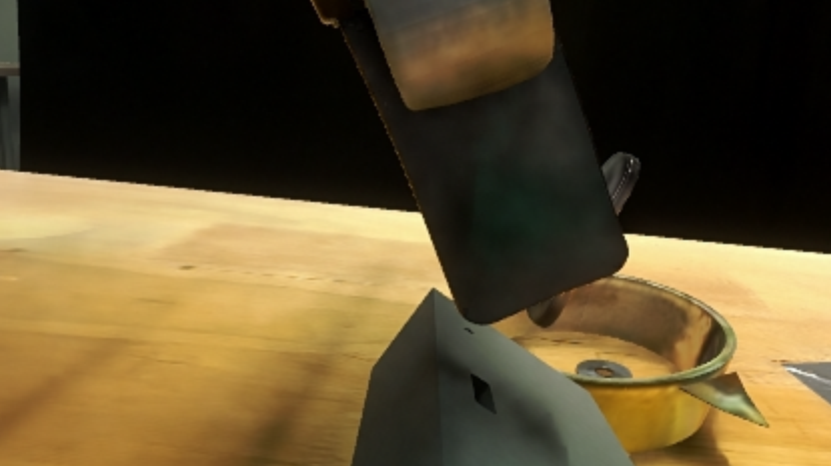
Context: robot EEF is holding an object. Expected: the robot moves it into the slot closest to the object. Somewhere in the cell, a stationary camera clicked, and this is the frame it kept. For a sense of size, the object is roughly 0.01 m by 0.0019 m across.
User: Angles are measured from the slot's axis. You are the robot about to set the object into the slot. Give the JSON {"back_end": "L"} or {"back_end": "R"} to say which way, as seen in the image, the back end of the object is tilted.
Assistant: {"back_end": "L"}
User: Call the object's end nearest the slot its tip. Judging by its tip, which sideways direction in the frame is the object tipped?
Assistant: Right
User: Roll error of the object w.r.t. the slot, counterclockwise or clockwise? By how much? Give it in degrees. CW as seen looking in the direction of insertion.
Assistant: Counterclockwise, 6°
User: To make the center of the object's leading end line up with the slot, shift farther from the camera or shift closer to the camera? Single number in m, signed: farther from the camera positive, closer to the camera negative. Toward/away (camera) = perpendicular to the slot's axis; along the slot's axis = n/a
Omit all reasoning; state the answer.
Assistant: 0.0002
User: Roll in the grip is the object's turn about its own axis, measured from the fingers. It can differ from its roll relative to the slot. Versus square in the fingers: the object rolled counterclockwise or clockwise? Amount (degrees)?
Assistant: Counterclockwise, 3°
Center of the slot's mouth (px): [482, 392]
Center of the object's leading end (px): [534, 321]
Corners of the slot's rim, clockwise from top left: [470, 371], [489, 384], [497, 415], [475, 402]
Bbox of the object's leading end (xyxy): [521, 309, 547, 335]
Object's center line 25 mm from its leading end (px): [626, 160]
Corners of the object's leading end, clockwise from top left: [521, 309], [533, 315], [547, 335], [535, 329]
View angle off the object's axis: 80°
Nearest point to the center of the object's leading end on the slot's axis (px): [535, 322]
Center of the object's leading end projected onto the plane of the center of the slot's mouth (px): [481, 392]
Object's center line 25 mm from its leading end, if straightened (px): [645, 174]
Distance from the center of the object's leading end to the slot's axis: 0.0002 m
